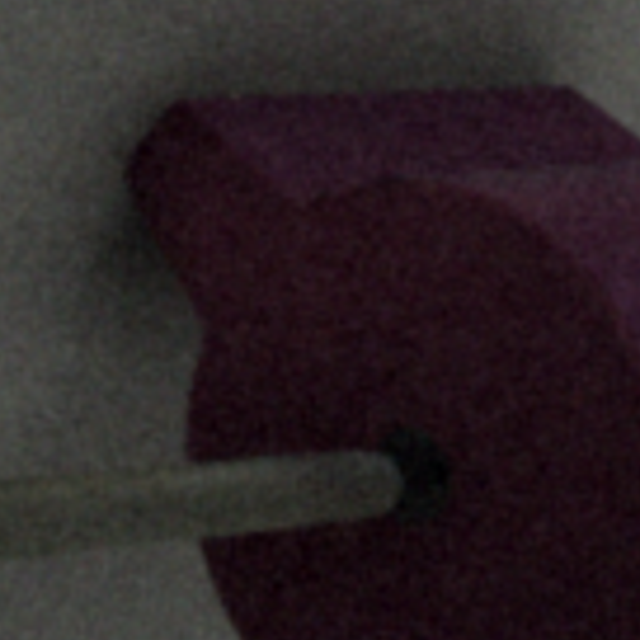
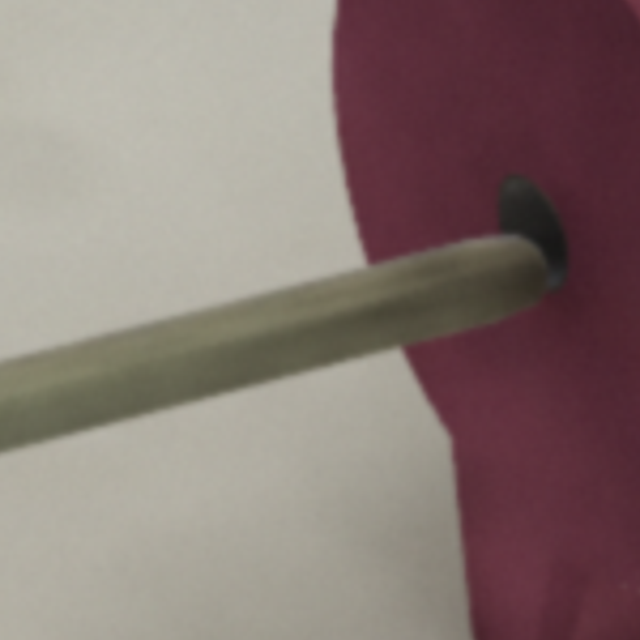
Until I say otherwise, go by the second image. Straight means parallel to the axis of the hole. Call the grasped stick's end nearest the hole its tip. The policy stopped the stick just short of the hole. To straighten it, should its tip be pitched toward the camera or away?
Its tip should be pitched away from the camera.
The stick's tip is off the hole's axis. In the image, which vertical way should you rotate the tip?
Up
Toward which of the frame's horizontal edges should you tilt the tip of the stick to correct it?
Toward the top edge
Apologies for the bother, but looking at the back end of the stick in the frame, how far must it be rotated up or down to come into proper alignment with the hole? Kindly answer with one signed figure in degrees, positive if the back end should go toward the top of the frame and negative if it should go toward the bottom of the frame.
-4°
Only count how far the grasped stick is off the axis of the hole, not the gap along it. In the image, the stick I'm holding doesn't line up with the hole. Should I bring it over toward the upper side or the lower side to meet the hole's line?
upper
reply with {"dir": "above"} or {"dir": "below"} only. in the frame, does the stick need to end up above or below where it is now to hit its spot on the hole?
{"dir": "above"}
